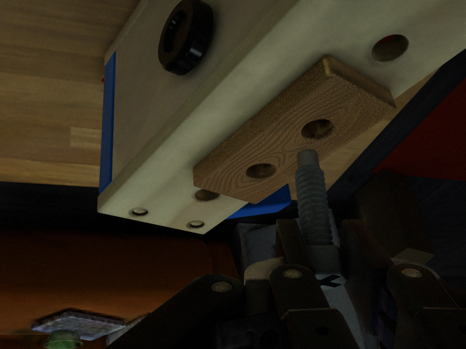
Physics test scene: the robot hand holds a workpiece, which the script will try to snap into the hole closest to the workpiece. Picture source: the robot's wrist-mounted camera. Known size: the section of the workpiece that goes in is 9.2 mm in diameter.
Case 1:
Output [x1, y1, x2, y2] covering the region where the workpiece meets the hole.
[220, 90, 390, 260]
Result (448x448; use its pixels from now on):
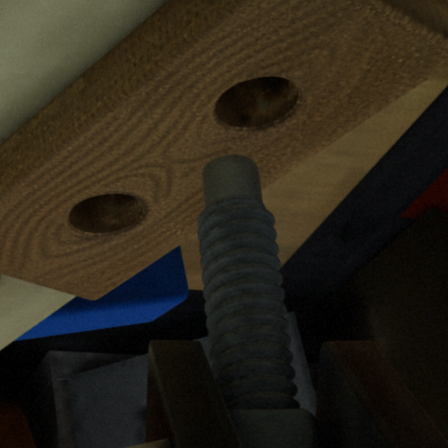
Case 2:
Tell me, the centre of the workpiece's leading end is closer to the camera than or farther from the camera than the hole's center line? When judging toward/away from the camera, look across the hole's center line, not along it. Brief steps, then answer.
Leading end at (229, 169), hole at (257, 104)
Gap along the axis ≈ 13.2 mm
Pushed straight in, it lands at (213, 99)
Its miss has a component of 16.1 px closer to the camera
Scale that way ≈ 3.72 px/mm
Offset = 16.1 / 3.72 = 4.3 mm
Answer: Closer
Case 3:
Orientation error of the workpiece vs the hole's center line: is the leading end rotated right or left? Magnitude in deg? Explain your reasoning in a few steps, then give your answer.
Leading end at (229, 169)
30 mm back along its center line: (250, 350)
If it were straight, that would be at (270, 349)
The difference has a component of 20.3 px left
At about 7.39 px/mm, that's 20.3 / 7.39 = 2.7 mm
Its tail end leans asin(2.7 / 30) = 5° that way, so its leading end points right
Answer: 5° right
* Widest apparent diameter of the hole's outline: 85 px
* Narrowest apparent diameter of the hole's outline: 48 px
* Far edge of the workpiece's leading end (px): (233, 184)
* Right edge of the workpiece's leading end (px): (257, 164)
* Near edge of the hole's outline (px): (252, 80)
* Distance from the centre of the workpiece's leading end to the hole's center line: 7.7 mm
